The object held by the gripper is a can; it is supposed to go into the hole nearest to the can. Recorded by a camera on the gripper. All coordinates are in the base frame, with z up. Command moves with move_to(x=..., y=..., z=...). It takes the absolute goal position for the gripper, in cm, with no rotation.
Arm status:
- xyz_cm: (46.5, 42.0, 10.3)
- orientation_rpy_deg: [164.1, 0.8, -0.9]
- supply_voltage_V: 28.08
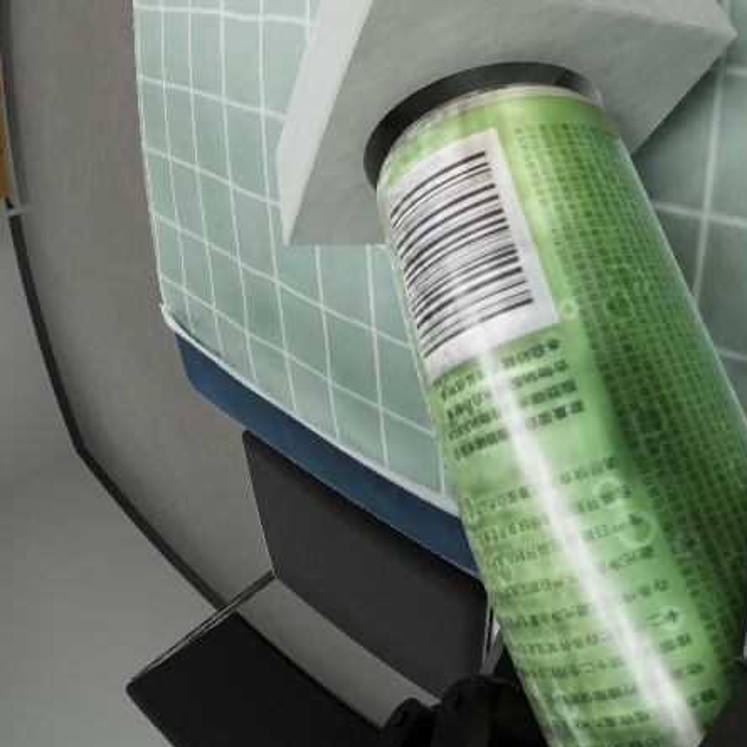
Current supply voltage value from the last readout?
28.08 V
